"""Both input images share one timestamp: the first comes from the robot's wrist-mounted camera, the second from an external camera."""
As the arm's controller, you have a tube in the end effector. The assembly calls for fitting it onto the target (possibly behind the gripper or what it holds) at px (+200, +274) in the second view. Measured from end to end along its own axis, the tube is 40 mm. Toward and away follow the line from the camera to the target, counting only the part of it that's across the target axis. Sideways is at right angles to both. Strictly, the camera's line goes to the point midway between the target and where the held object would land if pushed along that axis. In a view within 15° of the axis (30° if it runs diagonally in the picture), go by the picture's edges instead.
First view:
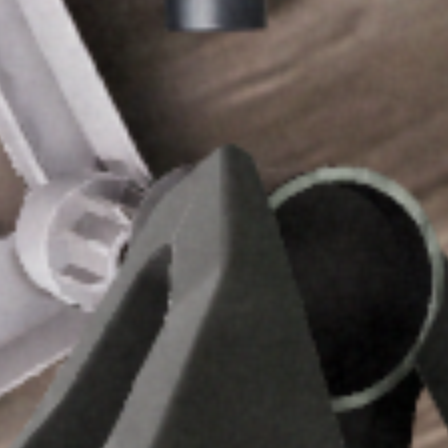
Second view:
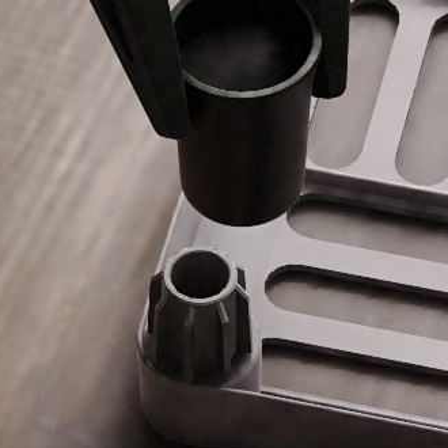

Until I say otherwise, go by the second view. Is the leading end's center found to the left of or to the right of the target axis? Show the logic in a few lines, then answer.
Leading end at (242, 182), target at (200, 274)
Gap along the axis ≈ 30.3 mm
Pushed straight on, it lands at (240, 285)
Its miss has a component of 40.7 px to the right
Scale that way ≈ 5.28 px/mm
Offset = 40.7 / 5.28 = 7.7 mm
Final answer: right

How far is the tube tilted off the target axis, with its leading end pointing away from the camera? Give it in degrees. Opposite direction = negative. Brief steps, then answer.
Leading end at (242, 182)
30 mm back along its center line: (242, 74)
If it were straight, that would be at (244, 72)
The difference has a component of 1.9 px nearer to the camera
At about 4.27 px/mm, that's 1.9 / 4.27 = 0.4 mm
Its back end leans asin(0.4 / 30) = 1° that way, so its leading end points further from the camera
Final answer: 1

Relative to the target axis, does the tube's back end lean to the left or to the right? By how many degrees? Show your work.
Leading end at (242, 182)
30 mm back along its center line: (242, 74)
If it were straight, that would be at (244, 72)
The difference has a component of 2.0 px to the left
At about 5.7 px/mm, that's 2.0 / 5.7 = 0.4 mm
Its back end leans asin(0.4 / 30) = 1° that way, so its leading end points to the right
Final answer: 1° left
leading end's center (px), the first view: (203, 242)
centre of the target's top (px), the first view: (152, 262)
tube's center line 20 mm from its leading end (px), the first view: (264, 264)
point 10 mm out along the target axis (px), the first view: (173, 272)
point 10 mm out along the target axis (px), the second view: (200, 240)
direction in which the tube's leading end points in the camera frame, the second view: [0.04, 0.58, 0.81]
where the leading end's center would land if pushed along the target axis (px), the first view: (133, 216)

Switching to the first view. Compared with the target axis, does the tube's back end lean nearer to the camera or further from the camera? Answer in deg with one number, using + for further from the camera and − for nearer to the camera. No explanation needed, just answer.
1
